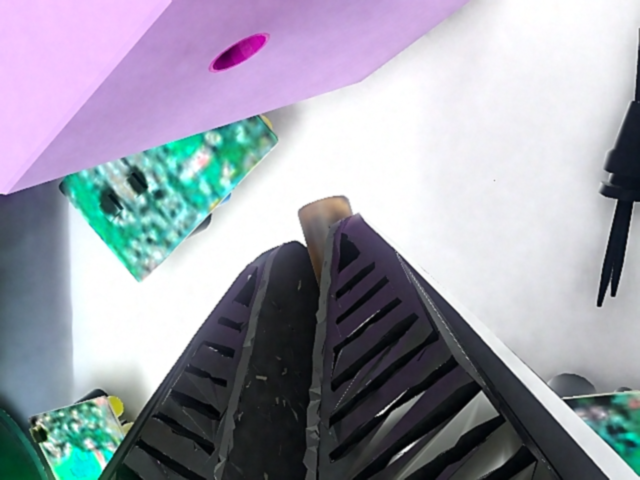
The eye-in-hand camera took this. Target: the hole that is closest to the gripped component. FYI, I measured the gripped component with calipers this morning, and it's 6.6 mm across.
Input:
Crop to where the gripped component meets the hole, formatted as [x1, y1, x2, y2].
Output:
[180, 0, 480, 300]
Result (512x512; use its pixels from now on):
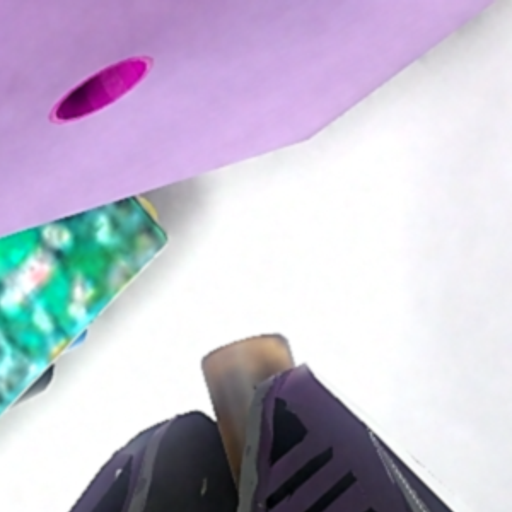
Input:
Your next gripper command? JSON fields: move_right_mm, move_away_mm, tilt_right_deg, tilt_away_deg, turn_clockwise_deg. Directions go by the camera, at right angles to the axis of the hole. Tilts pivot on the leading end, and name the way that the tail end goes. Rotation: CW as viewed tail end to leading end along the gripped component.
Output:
{"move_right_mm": 0.5, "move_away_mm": -2.2, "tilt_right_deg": 13, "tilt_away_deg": 12, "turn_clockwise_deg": 0}
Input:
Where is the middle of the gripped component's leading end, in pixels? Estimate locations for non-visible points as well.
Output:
[242, 348]
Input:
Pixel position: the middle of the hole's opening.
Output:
[101, 90]
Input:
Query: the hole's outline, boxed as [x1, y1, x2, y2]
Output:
[55, 60, 146, 119]
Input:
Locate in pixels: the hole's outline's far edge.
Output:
[108, 103]
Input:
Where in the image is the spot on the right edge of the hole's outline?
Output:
[146, 63]
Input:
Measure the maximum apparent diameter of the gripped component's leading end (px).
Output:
90 px
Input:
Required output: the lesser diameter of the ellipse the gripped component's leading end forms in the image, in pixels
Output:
19 px
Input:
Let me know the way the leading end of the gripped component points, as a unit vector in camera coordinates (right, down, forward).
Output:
[-0.28, -0.95, 0.16]
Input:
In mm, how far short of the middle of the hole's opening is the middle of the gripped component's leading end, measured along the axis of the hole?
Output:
20.6 mm
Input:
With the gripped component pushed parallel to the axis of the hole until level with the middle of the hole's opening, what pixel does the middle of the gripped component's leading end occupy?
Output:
[99, 101]
